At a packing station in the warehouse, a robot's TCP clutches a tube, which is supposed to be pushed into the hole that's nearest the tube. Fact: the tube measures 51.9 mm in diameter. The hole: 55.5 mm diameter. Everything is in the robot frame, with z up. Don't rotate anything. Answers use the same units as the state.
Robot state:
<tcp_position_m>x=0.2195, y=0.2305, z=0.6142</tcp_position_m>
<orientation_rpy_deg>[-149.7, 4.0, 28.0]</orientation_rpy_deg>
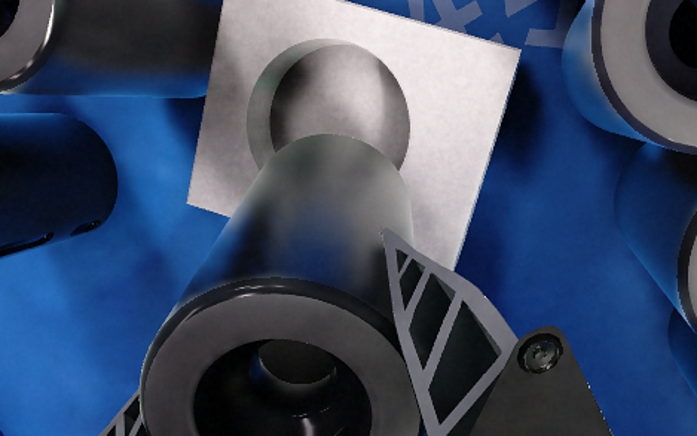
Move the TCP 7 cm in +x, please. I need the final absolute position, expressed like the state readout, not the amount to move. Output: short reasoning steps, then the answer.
Now at x=0.2195, y=0.2305, z=0.6142
Move by x=0.0700, y=0.0000, z=0.0000
x: 0.2195 + 0.0700 = 0.2895
y: 0.2305 + 0.0000 = 0.2305
z: 0.6142 + 0.0000 = 0.6142
So: x=0.2895, y=0.2305, z=0.6142
